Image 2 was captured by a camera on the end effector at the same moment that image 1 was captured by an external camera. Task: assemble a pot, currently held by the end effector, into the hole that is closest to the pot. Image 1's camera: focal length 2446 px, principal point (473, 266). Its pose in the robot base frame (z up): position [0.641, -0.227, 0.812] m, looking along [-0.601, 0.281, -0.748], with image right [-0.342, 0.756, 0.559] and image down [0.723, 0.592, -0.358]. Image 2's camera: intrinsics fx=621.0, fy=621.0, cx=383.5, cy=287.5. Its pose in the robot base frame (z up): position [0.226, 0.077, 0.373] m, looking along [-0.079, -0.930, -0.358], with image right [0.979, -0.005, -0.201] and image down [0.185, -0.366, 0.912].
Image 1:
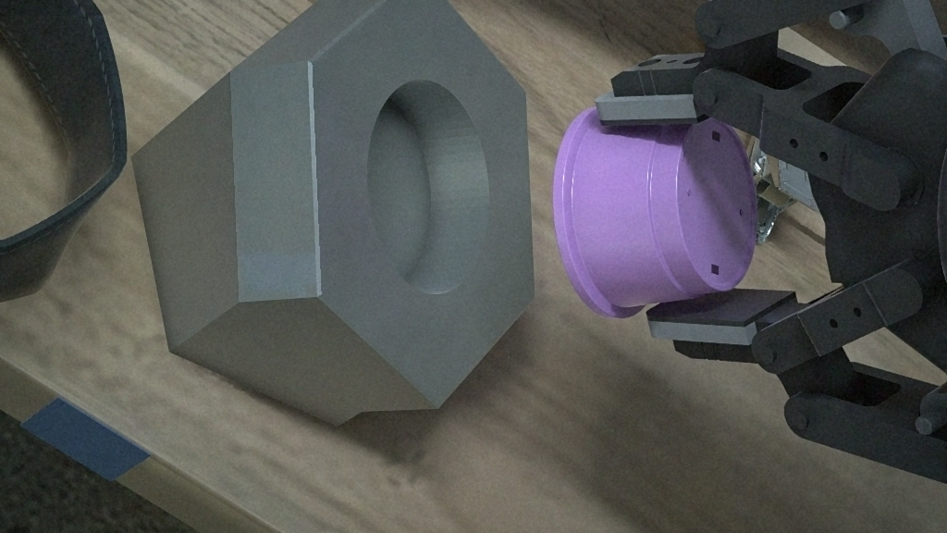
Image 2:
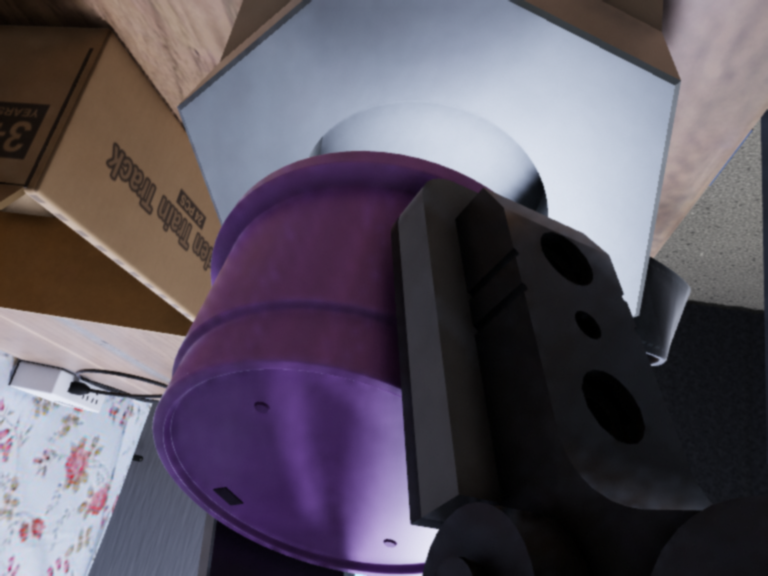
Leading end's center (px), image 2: (384, 306)
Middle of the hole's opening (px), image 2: (419, 217)
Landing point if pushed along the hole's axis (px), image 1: (457, 225)
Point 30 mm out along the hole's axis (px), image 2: (399, 301)
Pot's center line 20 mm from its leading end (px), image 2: (356, 400)
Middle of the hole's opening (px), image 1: (430, 186)
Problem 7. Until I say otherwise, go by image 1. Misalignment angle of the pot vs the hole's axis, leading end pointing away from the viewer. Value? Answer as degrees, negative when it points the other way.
-1
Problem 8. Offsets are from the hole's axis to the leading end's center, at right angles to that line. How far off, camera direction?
11.8 mm too far from the camera.
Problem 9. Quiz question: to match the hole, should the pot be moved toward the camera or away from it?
Toward it
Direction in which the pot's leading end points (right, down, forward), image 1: [-0.84, 0.07, 0.53]
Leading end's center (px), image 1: (606, 212)
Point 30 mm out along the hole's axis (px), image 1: (521, 178)
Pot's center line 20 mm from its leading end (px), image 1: (671, 206)
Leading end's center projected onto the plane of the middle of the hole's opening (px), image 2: (424, 158)
